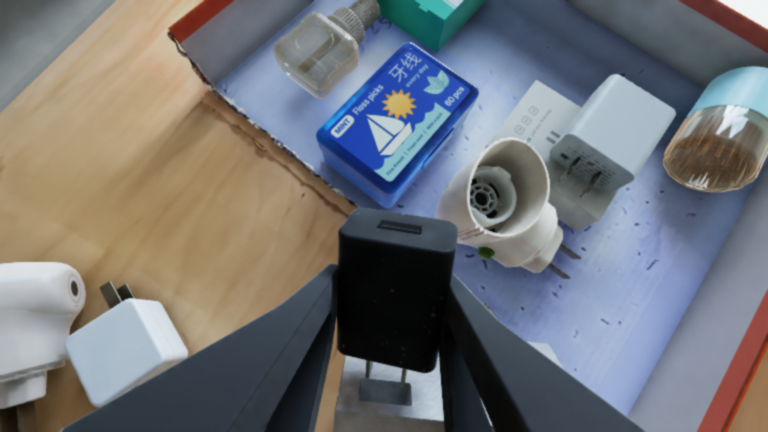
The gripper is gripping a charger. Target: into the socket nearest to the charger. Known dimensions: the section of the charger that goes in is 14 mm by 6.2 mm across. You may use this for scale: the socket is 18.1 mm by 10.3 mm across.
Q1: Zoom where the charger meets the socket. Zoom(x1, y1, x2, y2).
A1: zoom(270, 192, 510, 432)
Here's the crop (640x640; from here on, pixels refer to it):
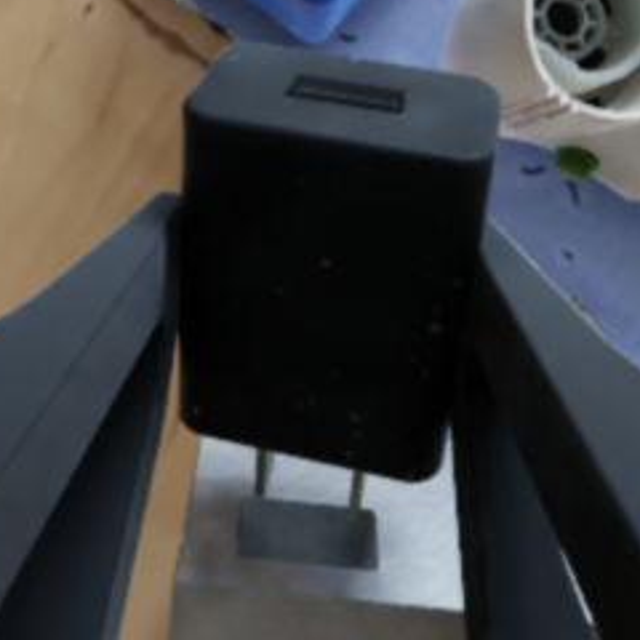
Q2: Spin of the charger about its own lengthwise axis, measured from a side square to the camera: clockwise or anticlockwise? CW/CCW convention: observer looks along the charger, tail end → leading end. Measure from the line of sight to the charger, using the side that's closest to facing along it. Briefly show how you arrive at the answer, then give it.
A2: Across its leading end, its midline runs from [259, 479] to [361, 503]
Square to the camera, that would run from [257, 485] to [362, 497]
So it's rolled about 8° clockwise
Answer: Clockwise
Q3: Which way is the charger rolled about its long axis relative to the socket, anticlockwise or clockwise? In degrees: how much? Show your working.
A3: Across its leading end, its midline runs from [259, 479] to [361, 503]
Matched to the socket, that would run from [257, 487] to [362, 495]
So it's rolled about 11° clockwise
Answer: 11° clockwise
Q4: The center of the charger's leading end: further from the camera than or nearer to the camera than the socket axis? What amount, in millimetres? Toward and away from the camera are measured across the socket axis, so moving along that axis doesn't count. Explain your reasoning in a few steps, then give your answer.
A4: Leading end at [309, 491], socket at [307, 532]
Gap along the axis ≈ 2.2 mm
Pushed straight in, it lands at [308, 504]
Its miss has a component of 27.2 px further from the camera
Scale that way ≈ 5.69 px/mm
Offset = 27.2 / 5.69 = 4.8 mm
Answer: 4.8 mm further
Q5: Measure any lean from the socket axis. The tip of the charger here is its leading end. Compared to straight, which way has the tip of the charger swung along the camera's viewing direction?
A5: Away from the camera
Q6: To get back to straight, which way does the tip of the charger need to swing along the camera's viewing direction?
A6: Toward the camera
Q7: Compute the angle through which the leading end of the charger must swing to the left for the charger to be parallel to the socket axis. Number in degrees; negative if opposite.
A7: 1
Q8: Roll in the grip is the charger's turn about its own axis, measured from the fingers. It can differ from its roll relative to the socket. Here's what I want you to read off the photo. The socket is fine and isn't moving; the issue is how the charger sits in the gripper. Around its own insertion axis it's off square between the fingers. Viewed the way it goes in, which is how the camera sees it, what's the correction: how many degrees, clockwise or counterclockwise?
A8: 10 degrees counterclockwise
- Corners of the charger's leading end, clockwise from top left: [265, 461], [365, 484], [357, 522], [252, 497]
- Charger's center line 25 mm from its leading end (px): [323, 344]
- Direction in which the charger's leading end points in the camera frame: [-0.07, 0.90, 0.42]
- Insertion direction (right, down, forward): [-0.10, 0.95, 0.31]
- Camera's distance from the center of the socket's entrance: 13.9 cm
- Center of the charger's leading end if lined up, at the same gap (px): [309, 518]
